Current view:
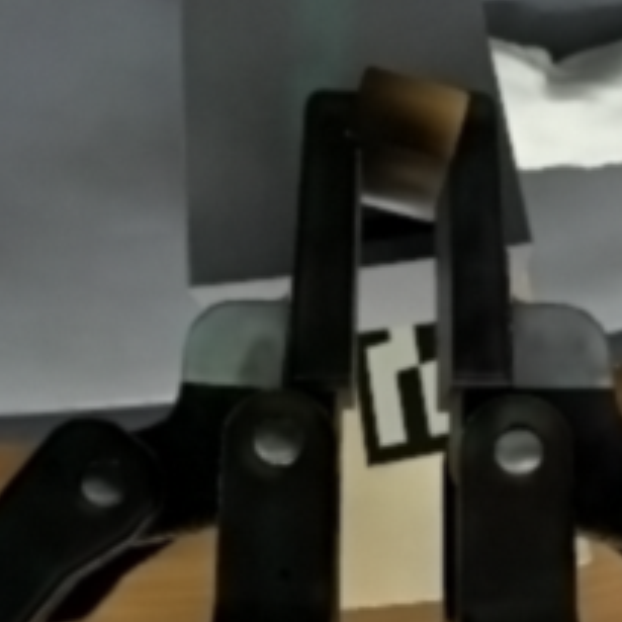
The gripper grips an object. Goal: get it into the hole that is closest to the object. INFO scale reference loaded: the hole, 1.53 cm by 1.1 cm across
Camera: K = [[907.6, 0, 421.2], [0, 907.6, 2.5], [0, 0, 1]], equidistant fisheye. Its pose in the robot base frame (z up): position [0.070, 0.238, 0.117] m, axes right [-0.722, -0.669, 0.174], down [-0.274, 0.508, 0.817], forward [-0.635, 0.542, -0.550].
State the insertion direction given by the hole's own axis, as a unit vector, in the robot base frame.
[-0.68, 0.73, 0.00]
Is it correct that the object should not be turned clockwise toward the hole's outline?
Yes
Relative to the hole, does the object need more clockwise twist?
No.
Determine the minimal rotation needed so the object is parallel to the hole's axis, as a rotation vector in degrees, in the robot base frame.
[5, 5, 2]
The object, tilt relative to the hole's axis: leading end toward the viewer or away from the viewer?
Away
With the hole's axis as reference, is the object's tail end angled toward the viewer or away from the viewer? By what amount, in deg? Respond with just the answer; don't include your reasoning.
6.7 degrees toward
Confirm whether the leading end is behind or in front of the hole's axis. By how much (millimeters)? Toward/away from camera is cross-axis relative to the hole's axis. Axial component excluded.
2 mm behind
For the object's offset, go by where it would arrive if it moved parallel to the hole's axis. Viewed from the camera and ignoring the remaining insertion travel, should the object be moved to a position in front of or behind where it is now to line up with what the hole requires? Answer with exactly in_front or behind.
in_front
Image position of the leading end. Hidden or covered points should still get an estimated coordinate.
(400, 185)
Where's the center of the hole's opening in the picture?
(400, 202)
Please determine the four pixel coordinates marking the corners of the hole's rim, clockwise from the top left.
(346, 177), (444, 163), (455, 229), (355, 243)
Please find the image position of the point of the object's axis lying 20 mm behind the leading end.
(405, 143)
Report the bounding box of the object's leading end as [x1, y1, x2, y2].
[350, 147, 449, 223]
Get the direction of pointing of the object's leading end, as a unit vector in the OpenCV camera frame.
[-0.06, 0.46, 0.89]
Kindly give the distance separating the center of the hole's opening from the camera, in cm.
14.0 cm
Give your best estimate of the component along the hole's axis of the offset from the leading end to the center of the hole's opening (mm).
3
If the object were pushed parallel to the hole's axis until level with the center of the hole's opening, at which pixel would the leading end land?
(400, 191)
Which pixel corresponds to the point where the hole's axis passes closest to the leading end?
(400, 196)
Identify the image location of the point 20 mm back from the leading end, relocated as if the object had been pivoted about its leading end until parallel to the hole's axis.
(396, 127)
